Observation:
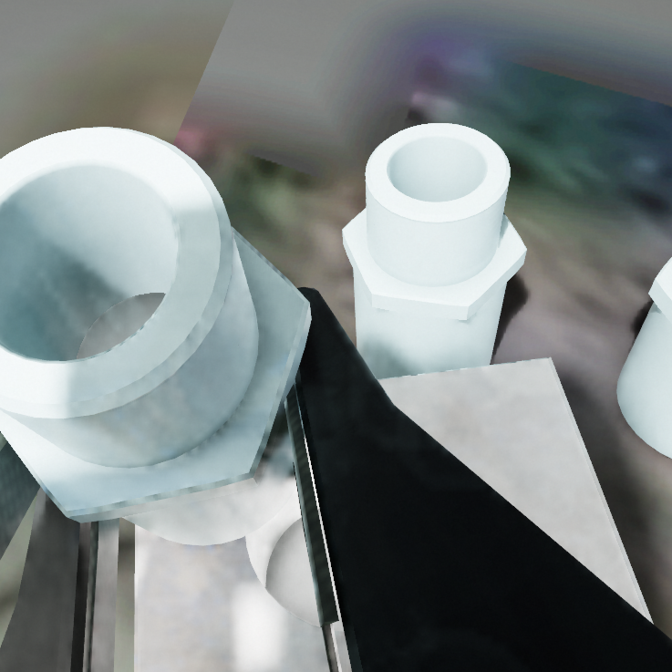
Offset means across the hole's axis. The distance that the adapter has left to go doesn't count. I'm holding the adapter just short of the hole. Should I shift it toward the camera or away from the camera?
I should shift it toward the camera.

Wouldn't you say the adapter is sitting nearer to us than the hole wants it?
No

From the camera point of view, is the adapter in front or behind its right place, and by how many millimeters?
Behind, 8.5 mm

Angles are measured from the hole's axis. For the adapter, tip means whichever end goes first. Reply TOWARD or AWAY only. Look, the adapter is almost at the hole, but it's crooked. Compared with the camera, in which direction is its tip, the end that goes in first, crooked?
AWAY

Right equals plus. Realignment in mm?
17.8 mm
